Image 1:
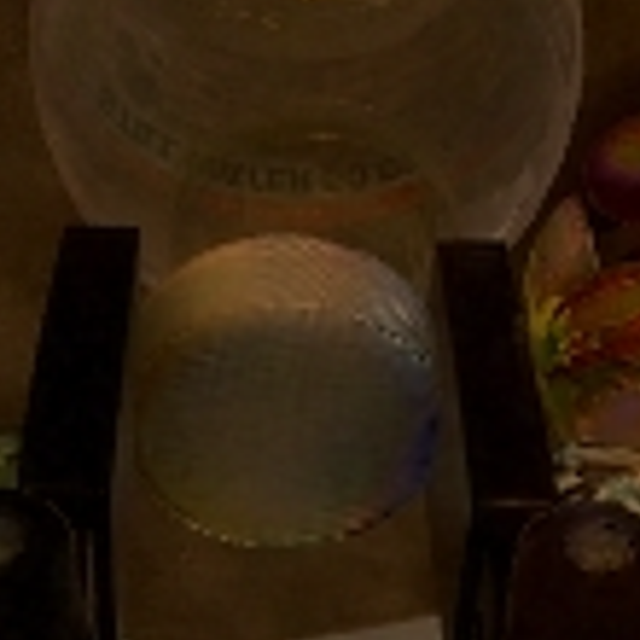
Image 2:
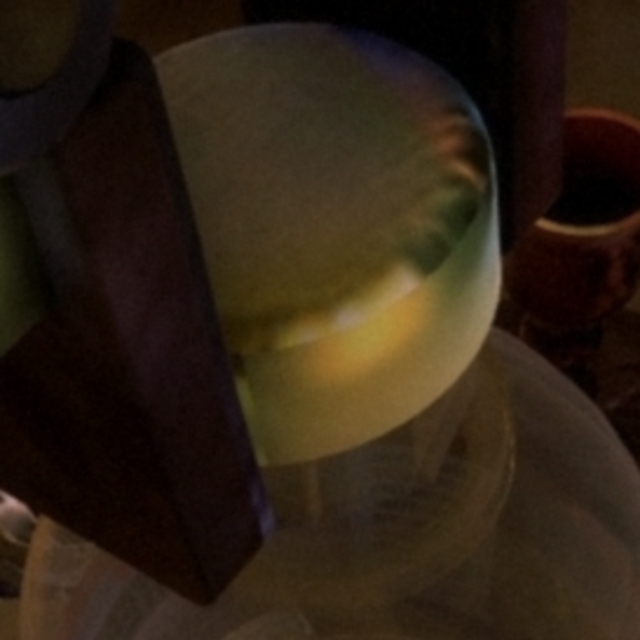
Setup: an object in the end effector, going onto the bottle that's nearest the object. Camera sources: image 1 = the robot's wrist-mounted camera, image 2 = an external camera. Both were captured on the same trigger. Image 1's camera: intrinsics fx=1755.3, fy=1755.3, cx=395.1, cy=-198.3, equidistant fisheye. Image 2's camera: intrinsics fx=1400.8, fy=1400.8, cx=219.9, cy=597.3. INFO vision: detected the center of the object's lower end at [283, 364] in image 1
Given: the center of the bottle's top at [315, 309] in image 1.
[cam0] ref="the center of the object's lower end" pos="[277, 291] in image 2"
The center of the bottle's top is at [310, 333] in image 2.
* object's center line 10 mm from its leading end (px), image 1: [285, 434]
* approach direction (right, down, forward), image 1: [-0.06, -0.41, 0.91]
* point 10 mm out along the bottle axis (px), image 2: [299, 234]
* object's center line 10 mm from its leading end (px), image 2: [252, 175]
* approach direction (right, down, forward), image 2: [0.13, 0.49, 0.86]
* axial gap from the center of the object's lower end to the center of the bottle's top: 7.7 mm
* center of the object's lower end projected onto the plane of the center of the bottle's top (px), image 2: [287, 364]
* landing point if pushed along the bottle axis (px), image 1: [282, 310]

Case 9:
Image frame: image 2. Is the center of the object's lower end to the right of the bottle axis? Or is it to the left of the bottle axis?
left

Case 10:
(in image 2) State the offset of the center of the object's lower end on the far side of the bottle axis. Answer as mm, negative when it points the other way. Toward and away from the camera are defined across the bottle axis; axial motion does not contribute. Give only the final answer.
-2.5

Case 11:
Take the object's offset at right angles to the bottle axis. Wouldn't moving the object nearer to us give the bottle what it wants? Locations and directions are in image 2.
No

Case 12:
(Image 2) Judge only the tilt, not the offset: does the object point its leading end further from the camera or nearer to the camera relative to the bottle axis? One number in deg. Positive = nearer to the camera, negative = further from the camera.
+3
